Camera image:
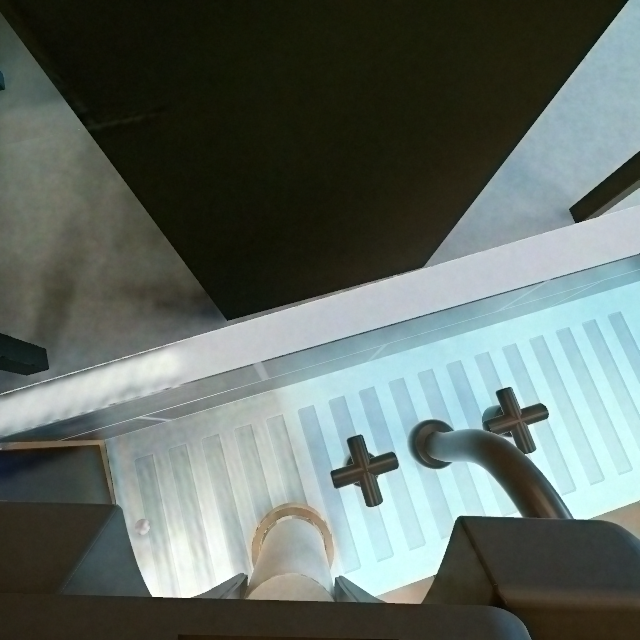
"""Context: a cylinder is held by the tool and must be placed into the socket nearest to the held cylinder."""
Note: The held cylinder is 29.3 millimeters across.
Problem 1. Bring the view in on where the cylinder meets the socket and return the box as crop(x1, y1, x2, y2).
crop(220, 470, 370, 620)
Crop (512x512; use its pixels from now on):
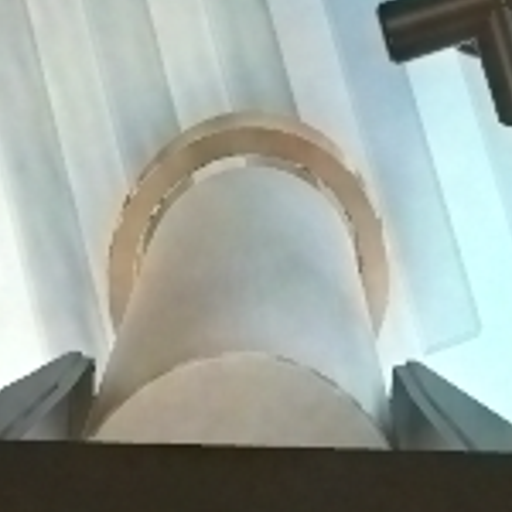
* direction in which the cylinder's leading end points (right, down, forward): [-0.05, 0.27, 0.96]
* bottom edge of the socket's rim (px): [247, 406]
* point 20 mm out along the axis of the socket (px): [248, 317]
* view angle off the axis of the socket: 13°
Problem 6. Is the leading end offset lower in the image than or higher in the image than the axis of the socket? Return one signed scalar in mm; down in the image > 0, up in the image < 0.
-2
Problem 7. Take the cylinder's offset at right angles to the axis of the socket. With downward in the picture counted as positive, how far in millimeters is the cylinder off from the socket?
-2 mm
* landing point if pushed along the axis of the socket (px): [250, 262]
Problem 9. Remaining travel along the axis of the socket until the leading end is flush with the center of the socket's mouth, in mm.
Hard to tell from nearly end-on: about 0 to 25 mm. A side view would settle it.
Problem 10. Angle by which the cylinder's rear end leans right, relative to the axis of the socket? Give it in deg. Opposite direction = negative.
-1
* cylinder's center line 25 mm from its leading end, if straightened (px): [249, 336]
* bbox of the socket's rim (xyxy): [135, 154, 362, 404]
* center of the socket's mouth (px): [249, 277]
